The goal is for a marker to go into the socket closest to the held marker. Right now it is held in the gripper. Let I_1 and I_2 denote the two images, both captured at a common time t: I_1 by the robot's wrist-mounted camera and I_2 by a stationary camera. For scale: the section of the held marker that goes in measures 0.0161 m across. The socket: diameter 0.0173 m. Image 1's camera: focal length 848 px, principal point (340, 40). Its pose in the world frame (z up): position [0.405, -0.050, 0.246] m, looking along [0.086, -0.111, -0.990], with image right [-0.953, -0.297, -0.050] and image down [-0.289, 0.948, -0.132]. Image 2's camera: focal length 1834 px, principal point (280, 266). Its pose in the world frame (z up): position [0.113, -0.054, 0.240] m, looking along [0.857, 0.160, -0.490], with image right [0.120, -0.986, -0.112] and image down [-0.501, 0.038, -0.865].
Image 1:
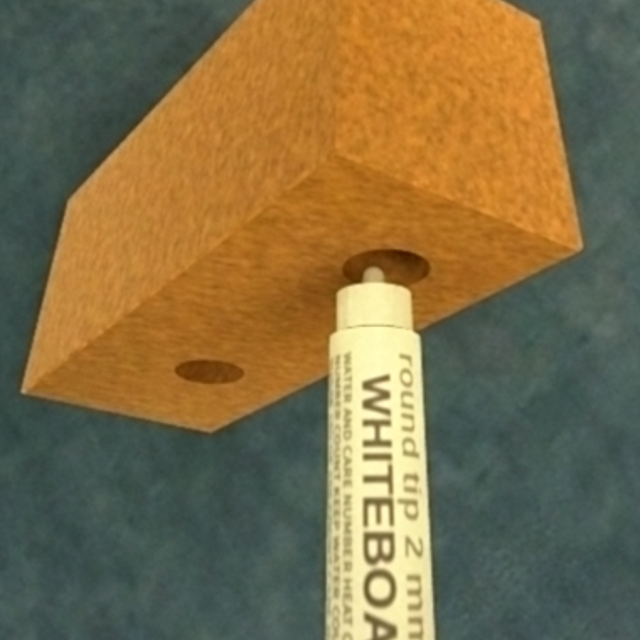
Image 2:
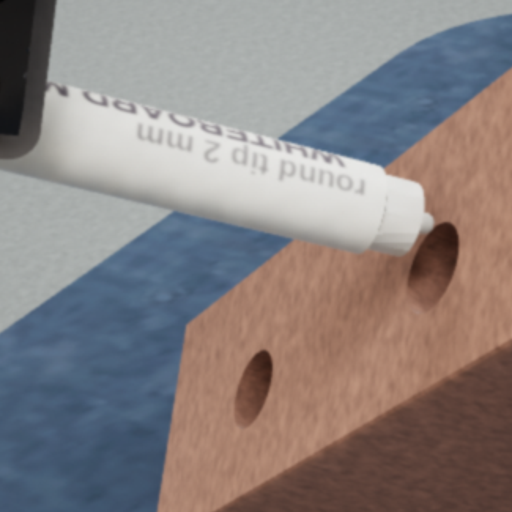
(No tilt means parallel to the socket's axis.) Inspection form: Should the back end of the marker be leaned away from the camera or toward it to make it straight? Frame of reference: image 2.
The back end should be leaned 2° toward the camera.
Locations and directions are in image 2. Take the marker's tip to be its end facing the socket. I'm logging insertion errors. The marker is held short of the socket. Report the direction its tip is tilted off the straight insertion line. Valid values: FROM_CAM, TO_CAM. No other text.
TO_CAM
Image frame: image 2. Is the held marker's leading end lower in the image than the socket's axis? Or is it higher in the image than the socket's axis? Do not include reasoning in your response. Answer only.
higher
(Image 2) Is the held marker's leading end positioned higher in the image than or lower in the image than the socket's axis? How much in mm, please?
7.0 mm higher
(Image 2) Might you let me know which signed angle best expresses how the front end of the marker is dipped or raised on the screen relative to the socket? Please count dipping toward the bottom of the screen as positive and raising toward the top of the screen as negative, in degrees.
-6°
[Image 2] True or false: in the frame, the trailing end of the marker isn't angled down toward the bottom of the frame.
False
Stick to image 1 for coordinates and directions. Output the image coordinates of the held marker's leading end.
(373, 267)
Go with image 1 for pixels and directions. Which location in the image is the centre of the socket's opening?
(386, 269)
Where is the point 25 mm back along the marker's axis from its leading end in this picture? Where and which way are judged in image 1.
(376, 411)
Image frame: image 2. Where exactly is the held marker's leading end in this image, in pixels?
(433, 225)
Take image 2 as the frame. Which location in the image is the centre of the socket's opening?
(432, 267)
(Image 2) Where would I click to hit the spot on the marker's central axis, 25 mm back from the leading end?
(304, 194)
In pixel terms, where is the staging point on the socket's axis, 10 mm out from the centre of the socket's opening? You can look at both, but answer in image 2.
(384, 250)
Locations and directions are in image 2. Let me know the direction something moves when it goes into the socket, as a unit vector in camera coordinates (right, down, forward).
[0.88, 0.31, 0.37]
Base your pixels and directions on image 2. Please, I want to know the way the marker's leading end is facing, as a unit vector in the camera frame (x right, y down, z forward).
[0.92, 0.21, 0.33]
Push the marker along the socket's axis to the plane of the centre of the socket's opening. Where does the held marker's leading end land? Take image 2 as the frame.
(446, 230)
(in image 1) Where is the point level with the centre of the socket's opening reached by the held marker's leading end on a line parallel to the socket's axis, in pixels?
(373, 253)
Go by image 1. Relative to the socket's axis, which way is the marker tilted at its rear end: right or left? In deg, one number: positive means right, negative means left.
0
